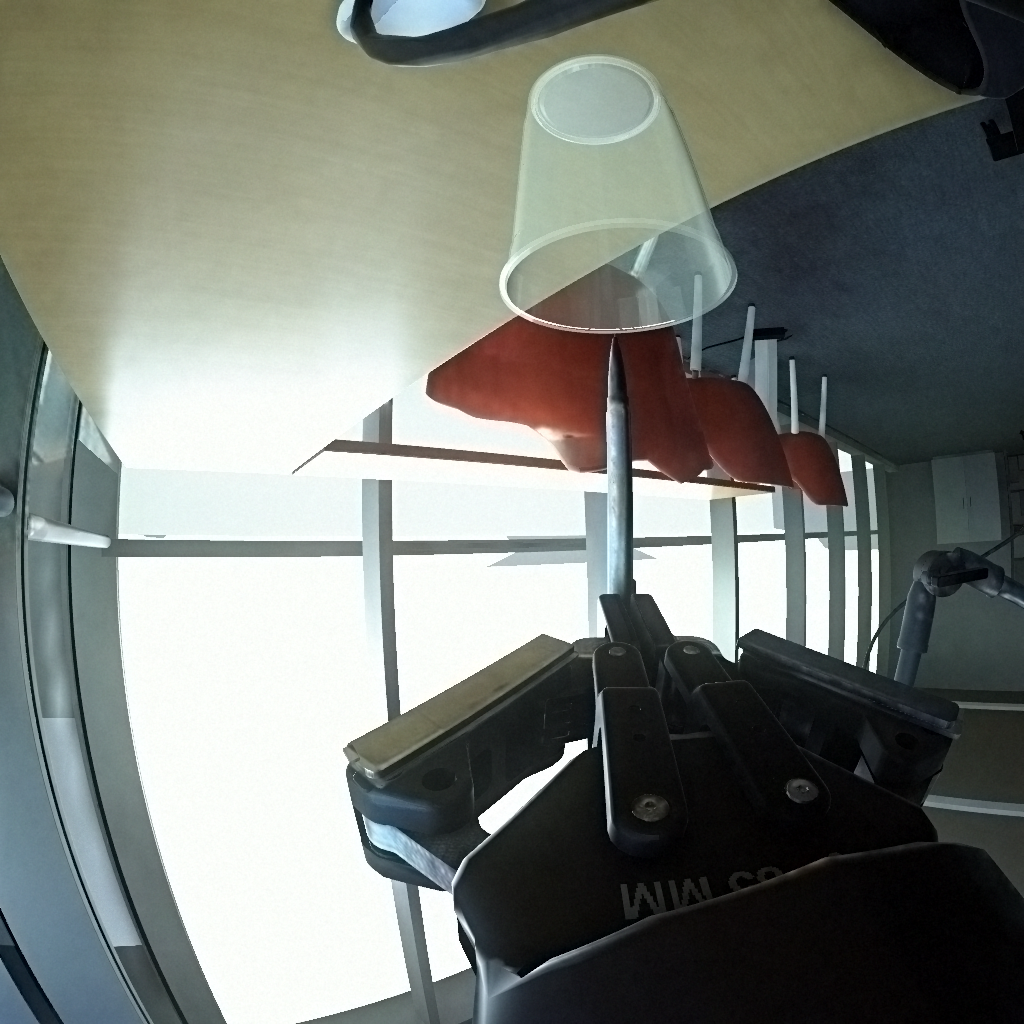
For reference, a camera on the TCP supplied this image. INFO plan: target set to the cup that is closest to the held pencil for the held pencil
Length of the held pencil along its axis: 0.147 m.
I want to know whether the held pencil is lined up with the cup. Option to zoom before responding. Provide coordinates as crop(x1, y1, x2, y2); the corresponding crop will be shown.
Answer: crop(370, 130, 820, 580)
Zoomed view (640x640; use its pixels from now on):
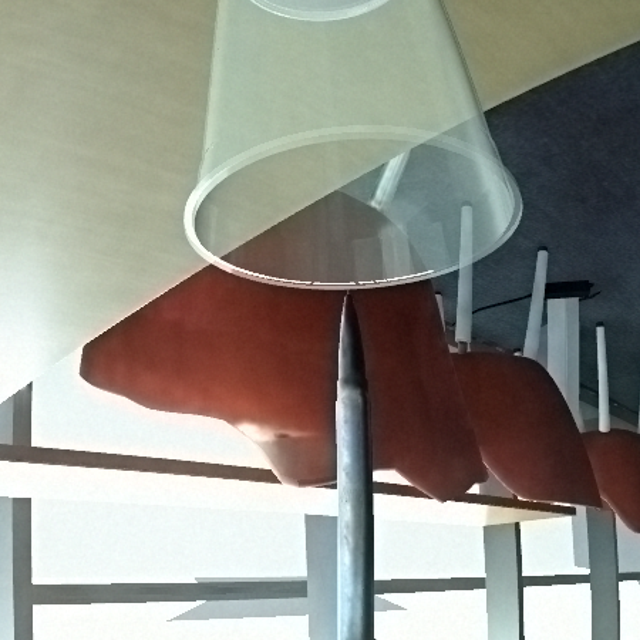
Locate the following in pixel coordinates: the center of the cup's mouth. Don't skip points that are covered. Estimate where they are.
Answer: [355, 225]
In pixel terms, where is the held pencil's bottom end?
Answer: [348, 290]
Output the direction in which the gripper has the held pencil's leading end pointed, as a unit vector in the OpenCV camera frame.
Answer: [0.02, -0.99, 0.10]
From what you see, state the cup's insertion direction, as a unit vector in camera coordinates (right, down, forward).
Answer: [-0.03, -1.00, 0.07]
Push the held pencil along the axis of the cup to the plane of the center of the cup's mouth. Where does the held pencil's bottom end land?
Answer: [340, 215]
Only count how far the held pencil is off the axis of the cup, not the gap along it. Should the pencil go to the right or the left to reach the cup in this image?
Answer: The right
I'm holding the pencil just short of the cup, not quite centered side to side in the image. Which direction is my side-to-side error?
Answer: Leftward.
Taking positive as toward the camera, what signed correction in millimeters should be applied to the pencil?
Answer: -6.2 mm
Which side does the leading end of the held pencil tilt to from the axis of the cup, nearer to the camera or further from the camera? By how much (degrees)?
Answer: Further, 2.3°
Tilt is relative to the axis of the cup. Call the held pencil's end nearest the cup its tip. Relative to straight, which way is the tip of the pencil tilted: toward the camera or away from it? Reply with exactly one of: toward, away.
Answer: away
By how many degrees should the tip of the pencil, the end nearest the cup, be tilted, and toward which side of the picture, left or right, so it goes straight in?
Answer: 2.2° to the left
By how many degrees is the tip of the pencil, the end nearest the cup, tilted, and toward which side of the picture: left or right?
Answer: 2.2° to the right
